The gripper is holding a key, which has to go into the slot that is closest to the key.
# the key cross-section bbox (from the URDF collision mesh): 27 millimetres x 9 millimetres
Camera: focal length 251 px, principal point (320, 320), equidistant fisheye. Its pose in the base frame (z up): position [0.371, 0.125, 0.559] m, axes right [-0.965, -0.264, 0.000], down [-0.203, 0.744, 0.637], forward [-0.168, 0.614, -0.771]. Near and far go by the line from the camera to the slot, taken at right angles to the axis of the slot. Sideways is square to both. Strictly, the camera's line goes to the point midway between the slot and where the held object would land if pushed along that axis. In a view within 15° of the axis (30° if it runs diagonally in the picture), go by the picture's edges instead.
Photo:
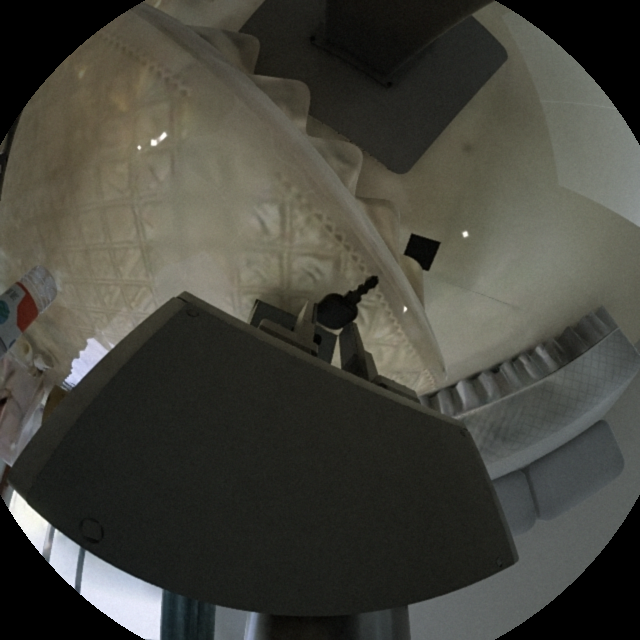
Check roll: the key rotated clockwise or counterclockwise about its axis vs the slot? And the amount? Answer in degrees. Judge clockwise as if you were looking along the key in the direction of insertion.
7 deg clockwise
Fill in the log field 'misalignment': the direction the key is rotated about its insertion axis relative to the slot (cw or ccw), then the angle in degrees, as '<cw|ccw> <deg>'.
cw 7
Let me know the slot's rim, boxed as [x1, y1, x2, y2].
[290, 325, 321, 345]
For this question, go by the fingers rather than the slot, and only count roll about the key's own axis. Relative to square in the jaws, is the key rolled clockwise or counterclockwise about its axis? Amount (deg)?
1 deg clockwise
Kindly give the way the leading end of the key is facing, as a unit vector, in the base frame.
[0.22, 0.89, -0.39]
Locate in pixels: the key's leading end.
(322, 321)
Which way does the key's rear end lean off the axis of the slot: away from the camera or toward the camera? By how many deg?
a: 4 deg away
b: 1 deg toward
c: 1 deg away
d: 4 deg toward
a
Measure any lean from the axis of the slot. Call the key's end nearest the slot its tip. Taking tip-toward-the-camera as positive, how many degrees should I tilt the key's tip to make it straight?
-4 degrees
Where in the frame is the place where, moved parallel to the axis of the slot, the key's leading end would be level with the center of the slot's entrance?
(311, 328)
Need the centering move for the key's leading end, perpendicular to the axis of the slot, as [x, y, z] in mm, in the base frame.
[3.6, 2.8, 6.7]
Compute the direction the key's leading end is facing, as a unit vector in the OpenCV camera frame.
[-0.45, 0.37, 0.81]
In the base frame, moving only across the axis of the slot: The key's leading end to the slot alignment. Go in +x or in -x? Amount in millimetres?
3.6 mm +x
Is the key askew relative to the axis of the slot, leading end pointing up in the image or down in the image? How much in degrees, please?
4 deg down
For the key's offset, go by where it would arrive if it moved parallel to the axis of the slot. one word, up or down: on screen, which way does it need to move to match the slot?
down
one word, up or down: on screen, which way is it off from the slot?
up
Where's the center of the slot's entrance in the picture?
(306, 335)
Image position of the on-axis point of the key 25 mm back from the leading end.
(339, 308)
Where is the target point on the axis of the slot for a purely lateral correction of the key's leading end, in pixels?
(317, 329)
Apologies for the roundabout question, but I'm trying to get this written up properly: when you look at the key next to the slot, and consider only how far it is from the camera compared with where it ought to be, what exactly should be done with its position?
Move it closer to the camera
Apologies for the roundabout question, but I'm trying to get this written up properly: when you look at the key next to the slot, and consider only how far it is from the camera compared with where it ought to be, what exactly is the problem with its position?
It's too far from the camera
